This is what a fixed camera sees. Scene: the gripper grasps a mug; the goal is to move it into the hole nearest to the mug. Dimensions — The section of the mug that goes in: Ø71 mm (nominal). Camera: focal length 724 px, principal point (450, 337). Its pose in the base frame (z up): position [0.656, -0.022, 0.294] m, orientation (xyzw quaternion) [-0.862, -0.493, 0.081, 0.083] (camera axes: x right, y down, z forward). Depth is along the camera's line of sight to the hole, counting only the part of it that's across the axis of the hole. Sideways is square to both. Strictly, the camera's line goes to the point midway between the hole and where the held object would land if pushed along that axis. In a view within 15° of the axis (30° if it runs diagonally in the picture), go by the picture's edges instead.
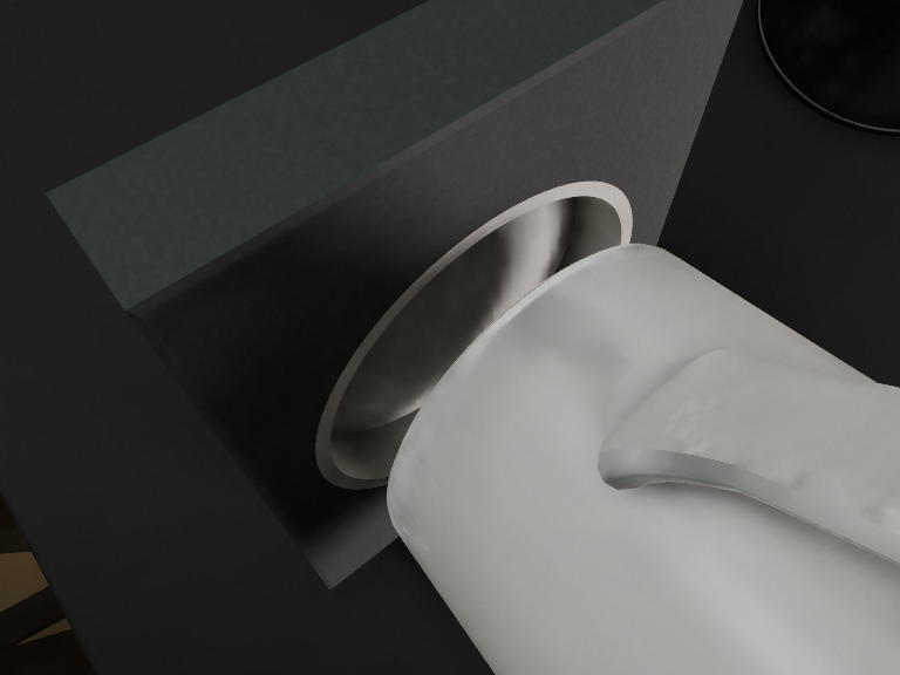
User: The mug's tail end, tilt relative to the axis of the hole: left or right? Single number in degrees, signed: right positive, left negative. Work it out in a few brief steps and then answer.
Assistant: Leading end at (534, 394)
50 mm back along its center line: (756, 609)
If it were straight, that would be at (748, 615)
The difference has a component of 9.5 px right
At about 6.48 px/mm, that's 9.5 / 6.48 = 1.5 mm
Its tail end leans asin(1.5 / 50) = 2° that way, so its leading end points left
Final answer: 2
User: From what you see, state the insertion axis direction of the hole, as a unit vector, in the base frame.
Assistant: [-0.96, -0.18, -0.22]
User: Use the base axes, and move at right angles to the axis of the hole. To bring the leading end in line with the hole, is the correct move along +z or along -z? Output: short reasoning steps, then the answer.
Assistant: Move right ≈ -0.7 mm, along [-0.22, 0.97, 0.14]
Move to the far side ≈ 3.4 mm, along [0.19, 0.18, -0.97]
z: -0.7 × 0.14 + 3.4 × -0.97 = -3.4 mm
Final answer: -z
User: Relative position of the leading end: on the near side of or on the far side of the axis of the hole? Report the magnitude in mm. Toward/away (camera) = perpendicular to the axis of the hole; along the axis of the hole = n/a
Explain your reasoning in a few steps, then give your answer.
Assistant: Leading end at (534, 394), hole at (486, 350)
Gap along the axis ≈ 14.2 mm
Pushed straight in, it lands at (484, 343)
Its miss has a component of 6.5 px to the near side
Scale that way ≈ 1.93 px/mm
Offset = 6.5 / 1.93 = 3.4 mm
Final answer: Near side, 3.4 mm
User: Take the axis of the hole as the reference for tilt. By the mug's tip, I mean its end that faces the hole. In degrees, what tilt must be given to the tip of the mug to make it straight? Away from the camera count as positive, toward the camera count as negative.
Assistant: -4°
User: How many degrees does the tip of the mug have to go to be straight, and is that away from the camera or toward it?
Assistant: 4°, toward the camera
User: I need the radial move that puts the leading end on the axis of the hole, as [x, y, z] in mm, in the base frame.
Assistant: [0.8, 0.0, -3.3]
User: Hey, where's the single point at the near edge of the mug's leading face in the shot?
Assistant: (474, 332)
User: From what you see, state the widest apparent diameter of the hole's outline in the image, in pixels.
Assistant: 378 px
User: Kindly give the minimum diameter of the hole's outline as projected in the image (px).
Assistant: 145 px
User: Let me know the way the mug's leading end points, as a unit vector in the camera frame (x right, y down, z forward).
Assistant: [-0.62, -0.62, 0.48]
